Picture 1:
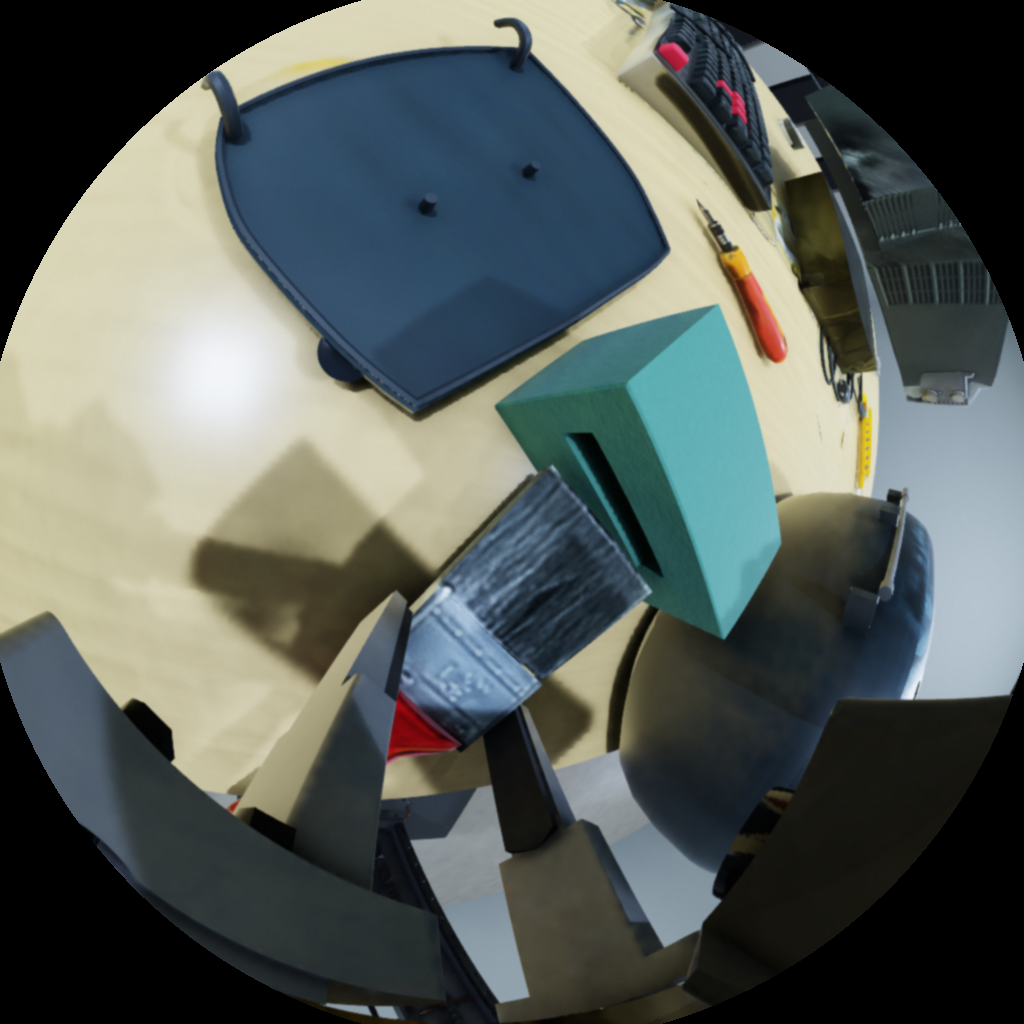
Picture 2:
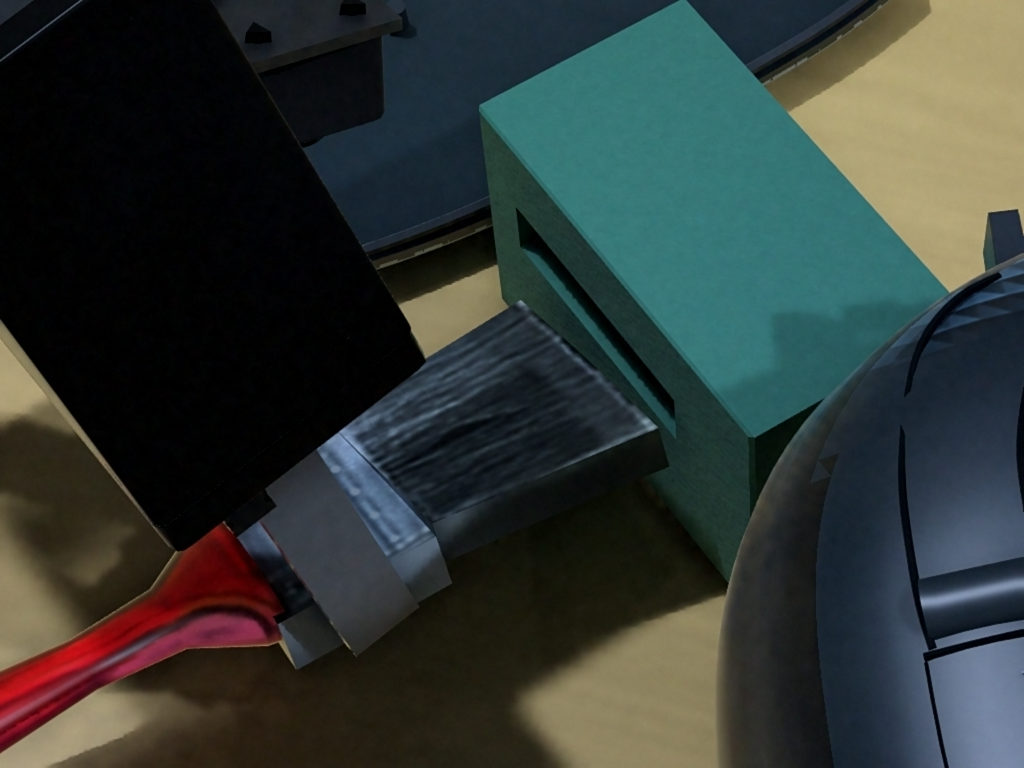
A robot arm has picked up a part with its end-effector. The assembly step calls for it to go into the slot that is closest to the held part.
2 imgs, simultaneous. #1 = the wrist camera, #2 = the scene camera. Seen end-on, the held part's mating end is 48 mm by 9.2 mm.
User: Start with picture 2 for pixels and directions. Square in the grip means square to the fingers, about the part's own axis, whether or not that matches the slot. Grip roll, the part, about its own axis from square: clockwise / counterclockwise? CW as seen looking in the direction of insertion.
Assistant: counterclockwise
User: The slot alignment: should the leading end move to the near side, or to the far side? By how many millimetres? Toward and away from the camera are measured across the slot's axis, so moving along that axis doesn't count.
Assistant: near side, 3 mm
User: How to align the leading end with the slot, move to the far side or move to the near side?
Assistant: near side
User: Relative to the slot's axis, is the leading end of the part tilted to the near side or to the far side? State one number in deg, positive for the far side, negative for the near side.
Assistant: -0.9
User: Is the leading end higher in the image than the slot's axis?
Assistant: no
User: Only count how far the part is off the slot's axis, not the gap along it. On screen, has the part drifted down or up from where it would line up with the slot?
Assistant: Down
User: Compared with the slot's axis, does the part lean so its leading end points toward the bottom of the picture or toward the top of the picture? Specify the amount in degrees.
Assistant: up, 0.5°
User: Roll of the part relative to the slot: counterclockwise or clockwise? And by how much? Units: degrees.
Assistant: counterclockwise, 17.6°
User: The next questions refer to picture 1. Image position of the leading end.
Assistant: [600, 531]
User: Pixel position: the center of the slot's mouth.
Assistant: [620, 512]
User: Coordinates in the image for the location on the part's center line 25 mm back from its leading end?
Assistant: [538, 594]
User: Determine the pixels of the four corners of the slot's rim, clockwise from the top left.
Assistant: [561, 432], [592, 432], [665, 578], [636, 567]
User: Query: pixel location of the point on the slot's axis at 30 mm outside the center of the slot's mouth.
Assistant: [542, 594]
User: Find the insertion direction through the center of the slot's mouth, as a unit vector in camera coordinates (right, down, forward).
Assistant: [0.71, -0.66, 0.25]
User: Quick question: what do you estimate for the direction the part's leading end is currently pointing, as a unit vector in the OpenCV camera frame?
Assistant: [0.72, -0.66, 0.23]
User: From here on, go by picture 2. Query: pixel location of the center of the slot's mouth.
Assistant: [594, 320]
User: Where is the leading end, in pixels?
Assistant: [594, 380]
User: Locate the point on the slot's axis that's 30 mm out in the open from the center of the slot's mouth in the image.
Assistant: [447, 401]
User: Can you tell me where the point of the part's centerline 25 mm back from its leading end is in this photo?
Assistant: [473, 449]
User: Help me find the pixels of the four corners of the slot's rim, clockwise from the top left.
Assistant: [515, 205], [674, 399], [676, 439], [520, 246]
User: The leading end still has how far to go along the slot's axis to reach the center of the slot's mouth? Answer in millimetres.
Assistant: 4 mm
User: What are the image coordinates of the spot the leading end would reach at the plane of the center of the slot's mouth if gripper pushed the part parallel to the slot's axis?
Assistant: [614, 369]
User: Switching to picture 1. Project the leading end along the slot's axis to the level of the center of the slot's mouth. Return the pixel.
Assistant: [609, 522]
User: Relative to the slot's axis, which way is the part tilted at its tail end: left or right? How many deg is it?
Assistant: left, 0.7°
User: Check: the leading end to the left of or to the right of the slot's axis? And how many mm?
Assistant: 0 mm
